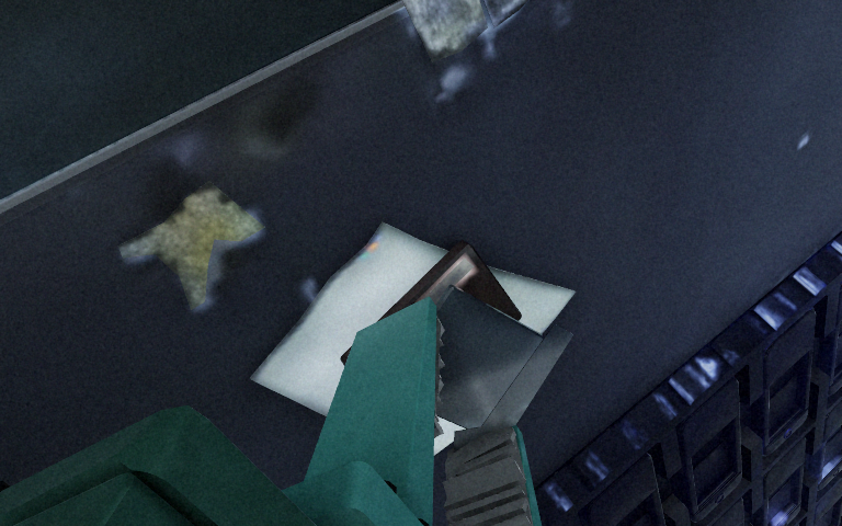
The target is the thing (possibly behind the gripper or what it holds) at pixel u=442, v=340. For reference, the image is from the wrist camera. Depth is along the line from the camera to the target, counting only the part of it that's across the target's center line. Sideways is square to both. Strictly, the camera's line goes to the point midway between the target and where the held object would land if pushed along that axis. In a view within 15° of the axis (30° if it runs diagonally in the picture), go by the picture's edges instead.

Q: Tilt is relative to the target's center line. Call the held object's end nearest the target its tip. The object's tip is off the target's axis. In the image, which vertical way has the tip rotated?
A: Up
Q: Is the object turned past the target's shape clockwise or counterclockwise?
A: counterclockwise
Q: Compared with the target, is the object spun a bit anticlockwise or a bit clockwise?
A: anticlockwise
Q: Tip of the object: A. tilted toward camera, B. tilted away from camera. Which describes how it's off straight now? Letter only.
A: B
